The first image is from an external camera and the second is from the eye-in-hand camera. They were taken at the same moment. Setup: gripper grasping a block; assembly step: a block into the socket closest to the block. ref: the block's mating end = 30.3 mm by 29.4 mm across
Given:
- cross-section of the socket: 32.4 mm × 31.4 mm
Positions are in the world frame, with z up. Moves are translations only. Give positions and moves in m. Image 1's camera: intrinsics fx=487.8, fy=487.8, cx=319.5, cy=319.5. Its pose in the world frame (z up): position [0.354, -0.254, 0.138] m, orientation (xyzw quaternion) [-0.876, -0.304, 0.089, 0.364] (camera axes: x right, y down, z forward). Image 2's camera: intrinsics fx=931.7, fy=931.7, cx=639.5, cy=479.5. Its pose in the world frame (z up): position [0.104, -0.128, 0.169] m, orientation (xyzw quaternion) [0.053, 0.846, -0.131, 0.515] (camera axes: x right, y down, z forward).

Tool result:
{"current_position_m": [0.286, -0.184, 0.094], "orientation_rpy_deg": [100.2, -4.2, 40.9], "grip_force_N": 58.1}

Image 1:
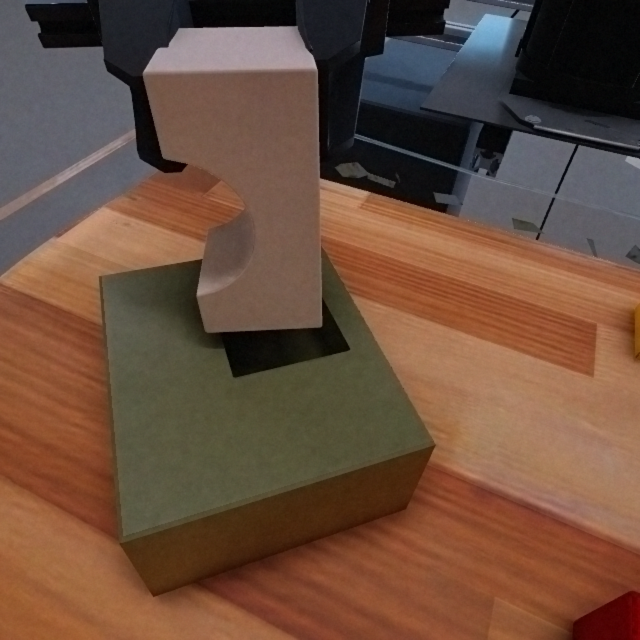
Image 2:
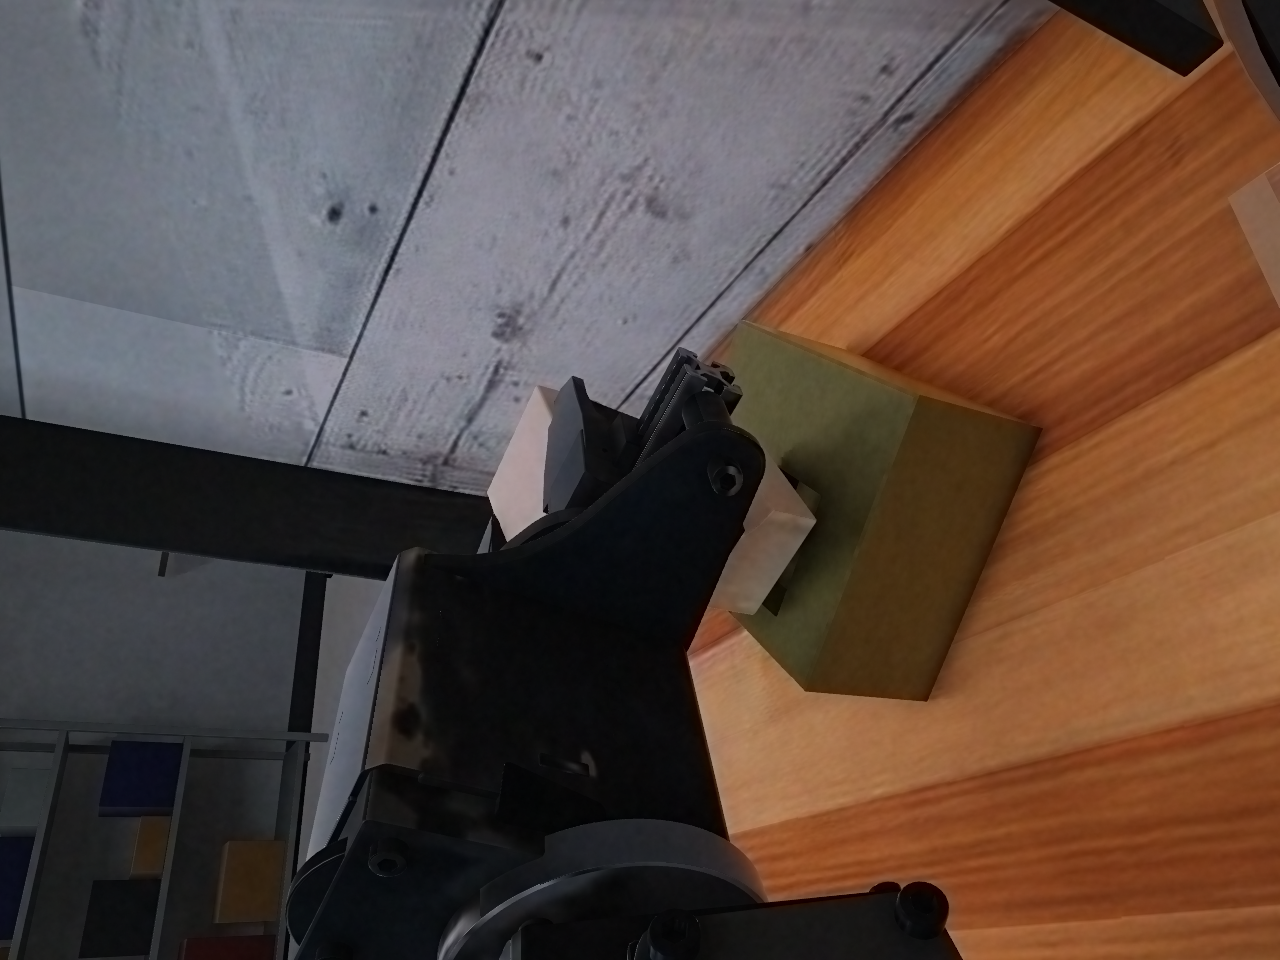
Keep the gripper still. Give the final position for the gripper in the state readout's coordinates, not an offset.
[0.286, -0.184, 0.094]
